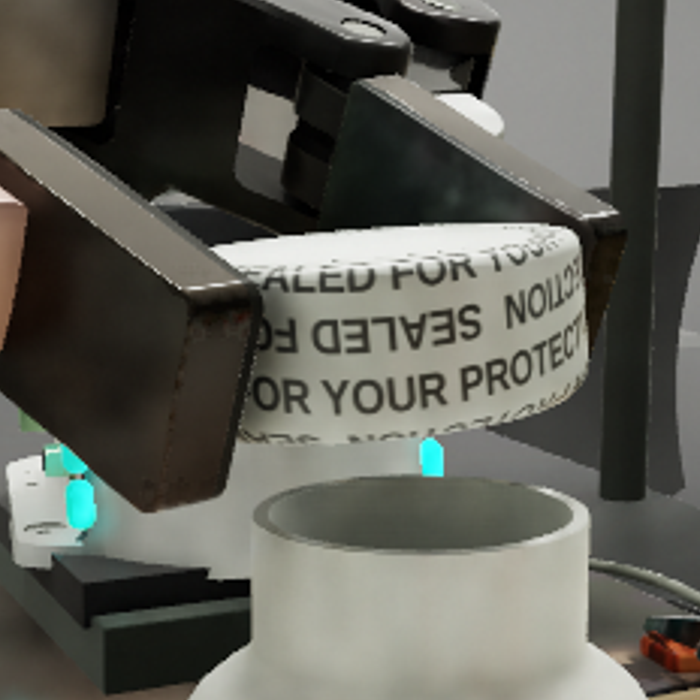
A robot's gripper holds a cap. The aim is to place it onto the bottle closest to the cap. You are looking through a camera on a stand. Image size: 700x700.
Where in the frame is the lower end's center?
(382, 403)
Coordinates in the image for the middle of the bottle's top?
(422, 509)
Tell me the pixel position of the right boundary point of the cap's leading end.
(585, 386)
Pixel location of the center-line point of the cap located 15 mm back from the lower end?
(368, 246)
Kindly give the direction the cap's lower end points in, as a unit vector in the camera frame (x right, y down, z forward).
[0.06, 0.98, 0.16]
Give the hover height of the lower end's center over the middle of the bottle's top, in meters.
0.0101 m
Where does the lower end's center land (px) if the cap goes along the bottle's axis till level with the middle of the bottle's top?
(381, 507)
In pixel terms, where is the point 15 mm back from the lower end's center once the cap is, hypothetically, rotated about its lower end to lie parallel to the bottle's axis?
(383, 246)
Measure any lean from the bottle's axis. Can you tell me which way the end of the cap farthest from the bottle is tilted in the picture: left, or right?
Left
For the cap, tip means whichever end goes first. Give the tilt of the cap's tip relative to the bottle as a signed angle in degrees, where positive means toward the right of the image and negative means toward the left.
+5°
